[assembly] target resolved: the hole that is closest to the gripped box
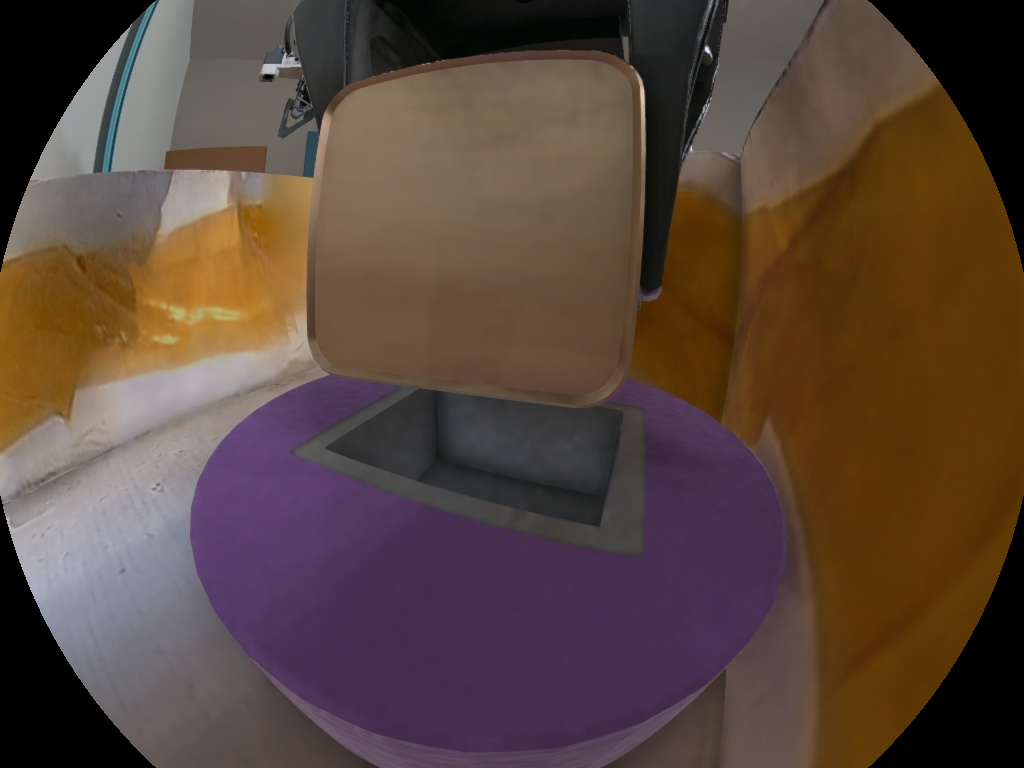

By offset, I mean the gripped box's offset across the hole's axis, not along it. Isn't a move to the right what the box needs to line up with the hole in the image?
Yes
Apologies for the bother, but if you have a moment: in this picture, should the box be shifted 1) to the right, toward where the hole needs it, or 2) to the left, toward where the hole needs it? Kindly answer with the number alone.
1
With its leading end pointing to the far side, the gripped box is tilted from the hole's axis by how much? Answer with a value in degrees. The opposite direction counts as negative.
-4
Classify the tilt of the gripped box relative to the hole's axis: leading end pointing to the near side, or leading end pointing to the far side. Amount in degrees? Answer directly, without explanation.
4° to the near side
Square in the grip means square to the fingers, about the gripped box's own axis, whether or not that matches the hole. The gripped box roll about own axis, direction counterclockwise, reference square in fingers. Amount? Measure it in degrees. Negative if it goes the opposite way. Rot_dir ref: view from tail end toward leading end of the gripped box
8
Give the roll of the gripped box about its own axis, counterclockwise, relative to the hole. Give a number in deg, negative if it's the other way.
6
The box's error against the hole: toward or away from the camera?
Away
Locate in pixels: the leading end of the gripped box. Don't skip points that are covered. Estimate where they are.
(484, 364)
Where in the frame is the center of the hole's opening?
(492, 429)
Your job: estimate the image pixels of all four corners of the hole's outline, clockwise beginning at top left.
(321, 447), (436, 378), (623, 410), (610, 528)
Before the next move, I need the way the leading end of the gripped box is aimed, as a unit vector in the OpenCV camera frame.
[-0.06, 0.96, 0.26]
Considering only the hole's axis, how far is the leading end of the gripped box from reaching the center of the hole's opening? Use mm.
12 mm
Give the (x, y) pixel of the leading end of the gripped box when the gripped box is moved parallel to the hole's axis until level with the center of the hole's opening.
(482, 425)
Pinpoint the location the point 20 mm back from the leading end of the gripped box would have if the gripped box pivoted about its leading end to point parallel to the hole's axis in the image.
(489, 250)
